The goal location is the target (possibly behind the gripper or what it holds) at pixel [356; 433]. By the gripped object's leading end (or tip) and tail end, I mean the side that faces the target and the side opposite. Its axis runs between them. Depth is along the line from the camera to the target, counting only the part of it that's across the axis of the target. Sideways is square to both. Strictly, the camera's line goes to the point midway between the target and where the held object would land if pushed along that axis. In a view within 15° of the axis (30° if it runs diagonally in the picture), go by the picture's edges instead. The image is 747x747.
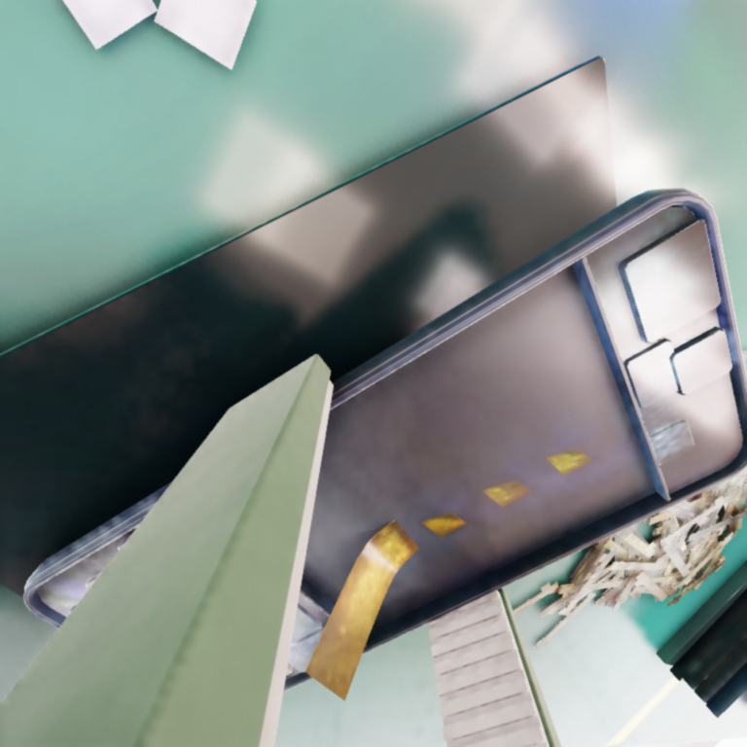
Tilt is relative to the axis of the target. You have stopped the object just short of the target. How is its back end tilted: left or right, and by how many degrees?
Left, 12°
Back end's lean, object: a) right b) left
b
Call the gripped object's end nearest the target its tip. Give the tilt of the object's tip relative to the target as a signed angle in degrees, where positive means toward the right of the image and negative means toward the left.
+12°
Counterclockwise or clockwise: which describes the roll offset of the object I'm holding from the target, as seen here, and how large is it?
Counterclockwise, 8°.
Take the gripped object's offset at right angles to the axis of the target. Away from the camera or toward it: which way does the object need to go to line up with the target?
toward
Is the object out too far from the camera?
Yes
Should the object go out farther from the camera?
No
